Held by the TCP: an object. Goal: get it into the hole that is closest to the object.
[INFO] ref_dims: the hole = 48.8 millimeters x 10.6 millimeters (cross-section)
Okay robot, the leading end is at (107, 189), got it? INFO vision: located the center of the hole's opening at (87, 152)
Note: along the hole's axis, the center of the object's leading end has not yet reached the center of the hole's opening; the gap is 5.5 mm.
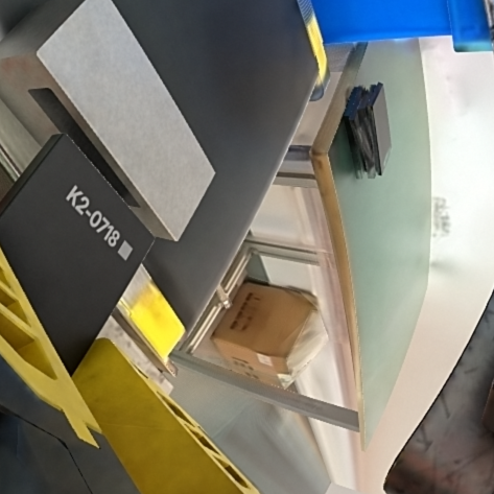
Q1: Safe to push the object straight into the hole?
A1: Not yet. Swing the object's back end 4° to the far side, pivoting on its leading end. Roll it 6° clockwise, as seen from its back end. Shift the object 0.0105 m left. Then slide it straight in.
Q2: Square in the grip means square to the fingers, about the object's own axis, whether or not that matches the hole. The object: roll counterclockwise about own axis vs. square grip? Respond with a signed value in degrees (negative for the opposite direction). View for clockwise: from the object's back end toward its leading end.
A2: 1
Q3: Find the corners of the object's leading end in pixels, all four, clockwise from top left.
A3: (51, 133), (65, 130), (157, 237), (142, 236)
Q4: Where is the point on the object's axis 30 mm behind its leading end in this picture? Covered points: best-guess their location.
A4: (48, 277)
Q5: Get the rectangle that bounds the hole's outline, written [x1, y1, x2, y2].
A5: [26, 87, 141, 208]
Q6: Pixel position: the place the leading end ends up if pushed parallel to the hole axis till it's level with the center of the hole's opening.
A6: (118, 174)
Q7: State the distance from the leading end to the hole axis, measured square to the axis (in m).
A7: 0.0105 m
